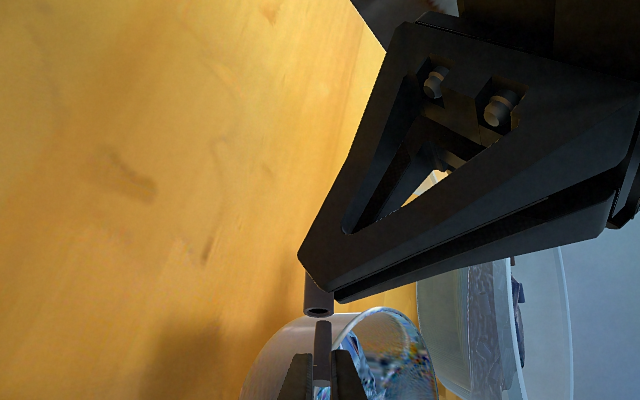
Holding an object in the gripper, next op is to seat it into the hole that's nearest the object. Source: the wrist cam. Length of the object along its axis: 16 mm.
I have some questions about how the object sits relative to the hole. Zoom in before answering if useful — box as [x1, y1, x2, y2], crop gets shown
[230, 270, 360, 400]
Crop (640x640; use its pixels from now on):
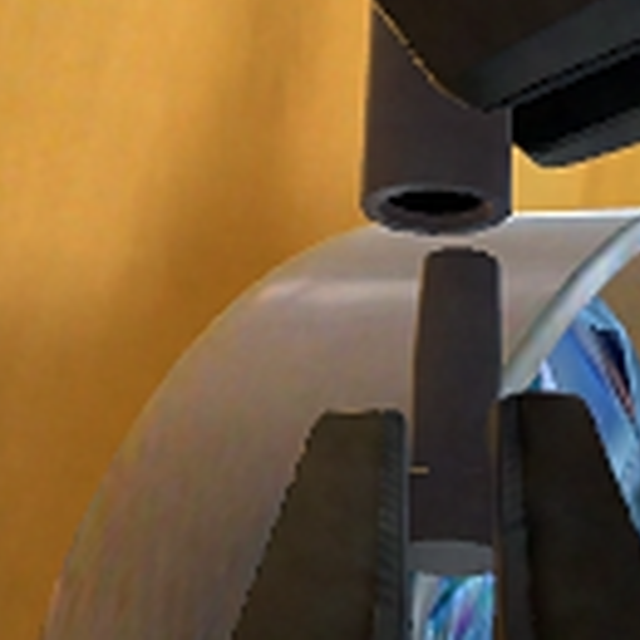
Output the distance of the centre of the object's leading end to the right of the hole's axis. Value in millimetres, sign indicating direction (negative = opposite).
1.6
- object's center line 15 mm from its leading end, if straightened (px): [450, 544]
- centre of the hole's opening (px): [436, 209]
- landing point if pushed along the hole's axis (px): [461, 247]
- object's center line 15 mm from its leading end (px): [449, 538]
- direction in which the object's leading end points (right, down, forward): [0.05, -0.74, 0.67]
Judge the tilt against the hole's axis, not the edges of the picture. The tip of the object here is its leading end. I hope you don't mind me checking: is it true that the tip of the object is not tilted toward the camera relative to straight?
Yes
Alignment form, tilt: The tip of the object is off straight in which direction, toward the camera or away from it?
The tip is off straight by 5° away from the camera.
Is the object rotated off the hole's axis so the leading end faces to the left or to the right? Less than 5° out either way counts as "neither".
neither
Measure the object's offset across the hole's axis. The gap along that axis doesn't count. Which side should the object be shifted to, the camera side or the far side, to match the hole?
The camera side, 6.0 mm.
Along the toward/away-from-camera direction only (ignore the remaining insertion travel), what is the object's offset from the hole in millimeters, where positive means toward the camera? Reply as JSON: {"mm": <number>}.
{"mm": -6.0}
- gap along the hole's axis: 0.9 mm
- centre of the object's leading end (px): [461, 263]
